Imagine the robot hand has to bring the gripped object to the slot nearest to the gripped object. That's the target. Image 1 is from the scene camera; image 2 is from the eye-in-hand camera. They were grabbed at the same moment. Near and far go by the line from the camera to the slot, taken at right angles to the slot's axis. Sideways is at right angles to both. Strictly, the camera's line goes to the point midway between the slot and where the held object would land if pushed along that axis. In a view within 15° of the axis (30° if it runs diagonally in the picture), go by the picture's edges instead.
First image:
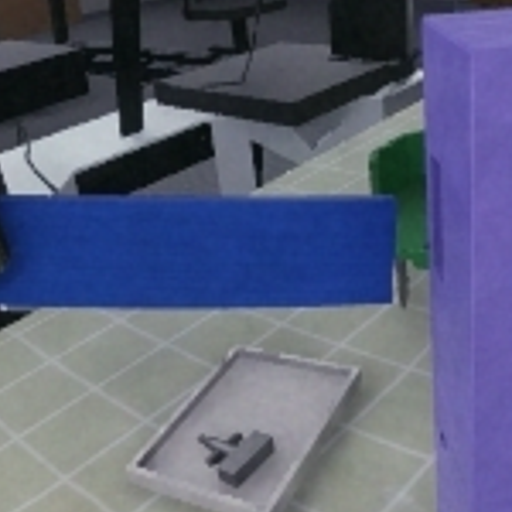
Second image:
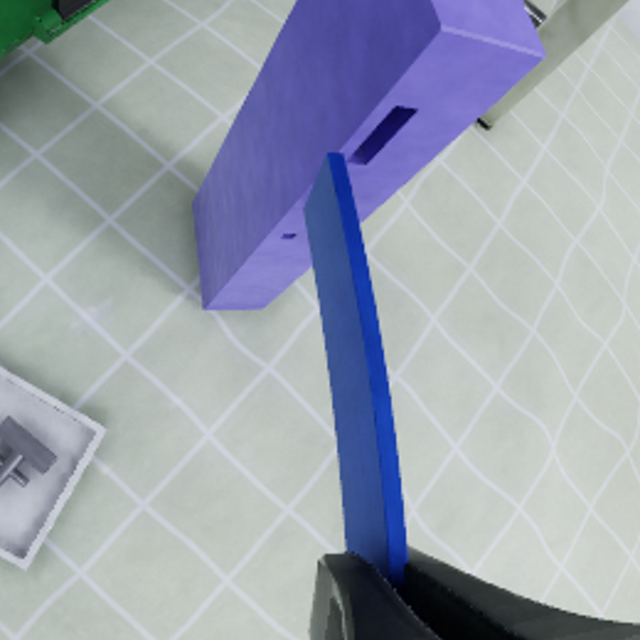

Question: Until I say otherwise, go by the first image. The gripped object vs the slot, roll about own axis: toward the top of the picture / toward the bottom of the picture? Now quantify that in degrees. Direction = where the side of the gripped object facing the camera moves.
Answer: Up, 8°

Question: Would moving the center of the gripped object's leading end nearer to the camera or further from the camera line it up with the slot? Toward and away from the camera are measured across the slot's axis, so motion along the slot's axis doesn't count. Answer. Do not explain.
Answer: Nearer

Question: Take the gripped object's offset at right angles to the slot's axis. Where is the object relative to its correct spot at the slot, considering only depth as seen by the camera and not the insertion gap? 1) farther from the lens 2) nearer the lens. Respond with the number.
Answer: 1

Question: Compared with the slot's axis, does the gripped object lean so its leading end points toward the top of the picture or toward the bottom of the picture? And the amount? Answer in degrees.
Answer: Down, 7°

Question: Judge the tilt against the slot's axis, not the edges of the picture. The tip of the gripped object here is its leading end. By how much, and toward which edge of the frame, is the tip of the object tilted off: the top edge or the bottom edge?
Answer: 7° toward the bottom edge
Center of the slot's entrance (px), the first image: (437,220)
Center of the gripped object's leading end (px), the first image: (393,250)
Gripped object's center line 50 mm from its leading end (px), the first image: (158,253)
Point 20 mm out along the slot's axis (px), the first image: (337,236)
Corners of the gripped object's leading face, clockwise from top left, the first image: (393,194), (397,199), (392,304), (389,296)
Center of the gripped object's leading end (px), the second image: (322,182)
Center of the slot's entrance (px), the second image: (379,137)
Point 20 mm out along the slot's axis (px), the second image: (398,216)
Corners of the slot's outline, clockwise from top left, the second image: (395,105), (419,109), (366,164), (344,162)
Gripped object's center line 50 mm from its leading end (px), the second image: (357,389)
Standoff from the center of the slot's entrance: 6.7 mm
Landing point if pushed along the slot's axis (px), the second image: (317,157)
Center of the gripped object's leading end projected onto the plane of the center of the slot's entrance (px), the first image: (423,245)

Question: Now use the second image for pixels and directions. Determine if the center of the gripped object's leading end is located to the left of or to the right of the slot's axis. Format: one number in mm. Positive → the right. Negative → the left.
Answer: -15.7

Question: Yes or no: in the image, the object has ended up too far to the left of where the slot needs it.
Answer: Yes

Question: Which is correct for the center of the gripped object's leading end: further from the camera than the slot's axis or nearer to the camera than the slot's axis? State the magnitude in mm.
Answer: Further, 4.0 mm

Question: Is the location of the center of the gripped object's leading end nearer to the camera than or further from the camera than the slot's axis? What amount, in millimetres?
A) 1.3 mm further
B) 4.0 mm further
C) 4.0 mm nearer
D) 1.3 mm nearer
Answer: B
